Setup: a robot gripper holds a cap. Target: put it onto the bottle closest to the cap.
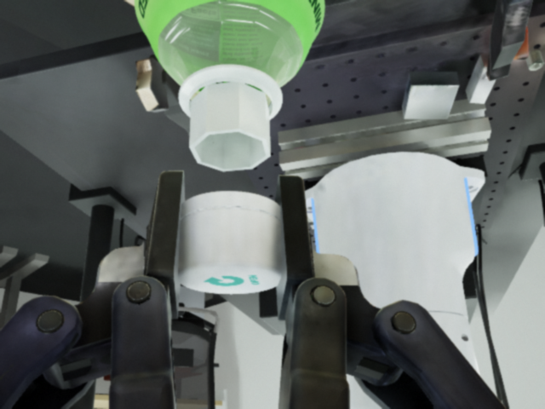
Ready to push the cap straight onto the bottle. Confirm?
No. Move the cap 2.4 mm to the near side. Then guide it straight on.
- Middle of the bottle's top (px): (230, 151)
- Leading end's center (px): (231, 212)
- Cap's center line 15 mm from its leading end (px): (230, 261)
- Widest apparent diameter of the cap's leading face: 104 px
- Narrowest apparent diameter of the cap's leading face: 41 px
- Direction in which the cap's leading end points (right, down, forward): [-0.02, -0.91, 0.41]
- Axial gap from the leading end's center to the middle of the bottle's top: 18.8 mm
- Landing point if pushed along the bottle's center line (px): (231, 155)
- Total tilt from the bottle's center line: 1 degree
